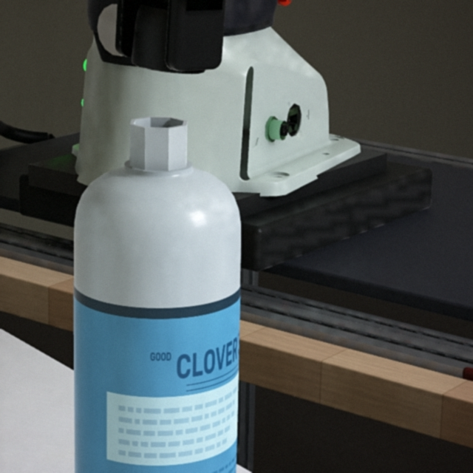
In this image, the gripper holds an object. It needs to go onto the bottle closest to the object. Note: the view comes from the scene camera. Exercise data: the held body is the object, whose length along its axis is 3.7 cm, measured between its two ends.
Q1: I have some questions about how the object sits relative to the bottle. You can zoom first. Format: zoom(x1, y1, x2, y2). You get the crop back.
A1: zoom(90, 20, 230, 160)
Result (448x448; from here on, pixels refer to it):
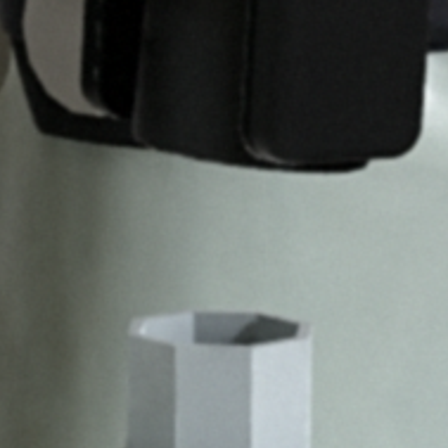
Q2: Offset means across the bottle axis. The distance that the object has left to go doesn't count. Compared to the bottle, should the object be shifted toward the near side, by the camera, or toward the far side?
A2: Toward the far side, 3.6 mm.
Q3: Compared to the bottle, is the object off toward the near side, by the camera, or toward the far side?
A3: Toward the near side, 3.6 mm.
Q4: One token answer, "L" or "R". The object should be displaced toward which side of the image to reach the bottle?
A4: L
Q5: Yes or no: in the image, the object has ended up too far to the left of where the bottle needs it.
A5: No
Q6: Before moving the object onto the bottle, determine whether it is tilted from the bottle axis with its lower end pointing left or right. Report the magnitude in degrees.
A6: left, 6.0°
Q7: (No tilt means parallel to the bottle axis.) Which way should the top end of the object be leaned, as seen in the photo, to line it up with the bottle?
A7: Left
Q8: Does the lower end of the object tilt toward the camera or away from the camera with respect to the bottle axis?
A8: toward
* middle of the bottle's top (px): (220, 328)
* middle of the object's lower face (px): (250, 155)
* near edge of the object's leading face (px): (251, 170)
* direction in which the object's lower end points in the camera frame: [-0.12, 0.97, 0.22]
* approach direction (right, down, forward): [-0.02, 0.96, 0.27]
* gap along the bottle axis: 0.0211 m
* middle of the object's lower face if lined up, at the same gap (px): (221, 149)
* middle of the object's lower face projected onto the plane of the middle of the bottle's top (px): (248, 335)
